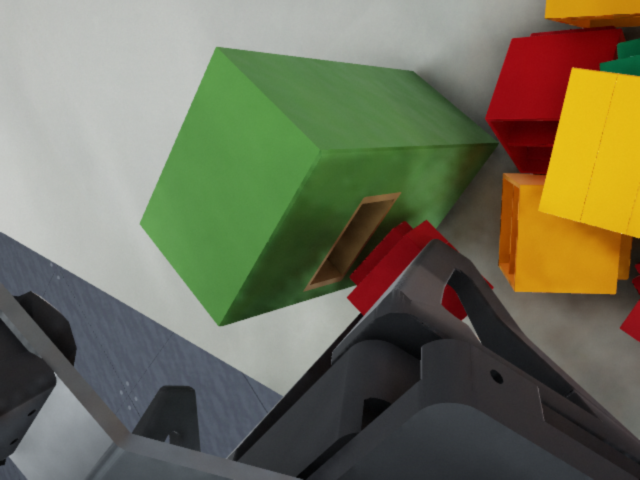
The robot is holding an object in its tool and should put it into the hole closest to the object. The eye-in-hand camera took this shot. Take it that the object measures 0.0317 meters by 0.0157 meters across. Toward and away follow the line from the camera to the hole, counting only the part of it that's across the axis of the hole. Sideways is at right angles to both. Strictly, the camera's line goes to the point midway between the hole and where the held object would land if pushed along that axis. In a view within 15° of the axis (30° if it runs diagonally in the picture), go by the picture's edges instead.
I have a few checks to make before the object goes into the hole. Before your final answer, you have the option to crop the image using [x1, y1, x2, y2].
[290, 180, 470, 360]
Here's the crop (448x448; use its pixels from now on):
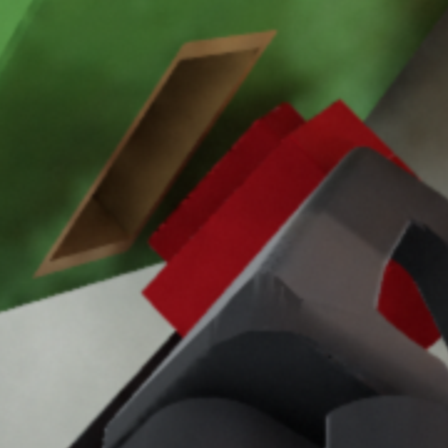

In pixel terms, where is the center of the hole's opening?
(153, 155)

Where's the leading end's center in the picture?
(214, 171)

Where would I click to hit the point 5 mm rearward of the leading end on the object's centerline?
(241, 200)

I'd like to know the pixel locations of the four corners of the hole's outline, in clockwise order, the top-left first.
(179, 59), (260, 47), (131, 238), (48, 261)

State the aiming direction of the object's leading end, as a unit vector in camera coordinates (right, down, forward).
[-0.68, -0.71, 0.17]

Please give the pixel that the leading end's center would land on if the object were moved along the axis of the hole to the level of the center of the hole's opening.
(199, 156)

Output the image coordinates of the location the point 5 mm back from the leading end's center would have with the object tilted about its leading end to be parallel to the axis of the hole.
(240, 198)

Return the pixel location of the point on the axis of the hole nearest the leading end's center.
(169, 171)

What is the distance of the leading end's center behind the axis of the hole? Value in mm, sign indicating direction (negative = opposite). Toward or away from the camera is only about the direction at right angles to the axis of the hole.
+11

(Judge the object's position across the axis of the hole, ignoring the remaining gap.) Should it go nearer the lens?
Yes

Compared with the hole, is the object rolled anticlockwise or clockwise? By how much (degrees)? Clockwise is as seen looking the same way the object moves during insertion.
2° anticlockwise

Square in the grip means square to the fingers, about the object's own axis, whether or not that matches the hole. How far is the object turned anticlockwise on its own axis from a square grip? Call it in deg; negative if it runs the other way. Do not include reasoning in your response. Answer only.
+4

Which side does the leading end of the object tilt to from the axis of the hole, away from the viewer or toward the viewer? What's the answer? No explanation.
toward

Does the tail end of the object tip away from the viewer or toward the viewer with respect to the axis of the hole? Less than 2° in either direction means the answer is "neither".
away

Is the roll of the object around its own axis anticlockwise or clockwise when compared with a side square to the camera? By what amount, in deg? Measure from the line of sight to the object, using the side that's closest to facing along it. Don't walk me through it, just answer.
33° anticlockwise
